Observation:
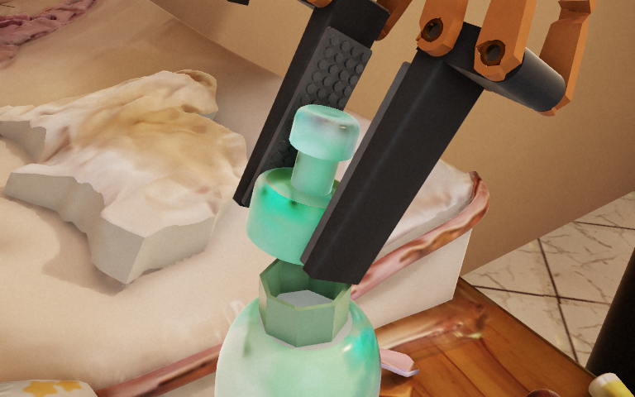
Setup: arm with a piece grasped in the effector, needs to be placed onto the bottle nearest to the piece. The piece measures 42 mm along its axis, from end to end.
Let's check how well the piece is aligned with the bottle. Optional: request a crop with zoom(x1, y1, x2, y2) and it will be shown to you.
zoom(150, 50, 450, 350)
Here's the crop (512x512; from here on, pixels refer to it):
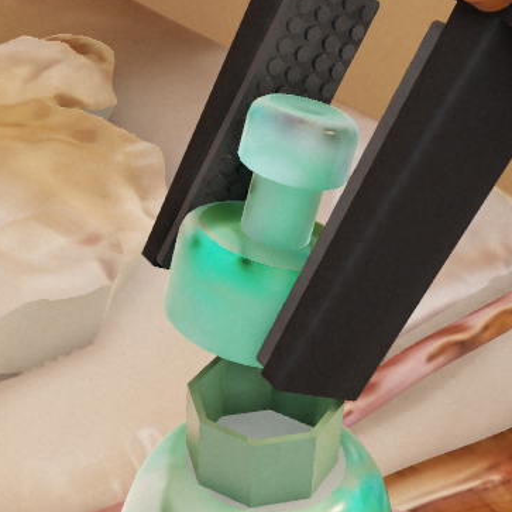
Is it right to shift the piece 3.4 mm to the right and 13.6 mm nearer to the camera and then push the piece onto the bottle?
No. Swing the piece's rear end 11 deg to the left and 7 deg nearer to the camera, pivoting on its bottom. Then make that move, and push it straight on.
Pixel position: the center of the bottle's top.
(265, 393)
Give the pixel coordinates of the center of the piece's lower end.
(250, 321)
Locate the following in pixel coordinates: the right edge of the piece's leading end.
(337, 341)
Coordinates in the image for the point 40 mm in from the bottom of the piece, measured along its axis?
(305, 120)
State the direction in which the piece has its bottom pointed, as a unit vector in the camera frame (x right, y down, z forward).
[-0.25, 0.89, 0.39]
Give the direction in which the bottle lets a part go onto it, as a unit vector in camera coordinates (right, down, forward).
[-0.06, 0.86, 0.51]
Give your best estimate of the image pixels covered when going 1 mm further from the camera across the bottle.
3.5
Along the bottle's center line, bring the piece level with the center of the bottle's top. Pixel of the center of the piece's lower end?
(249, 346)
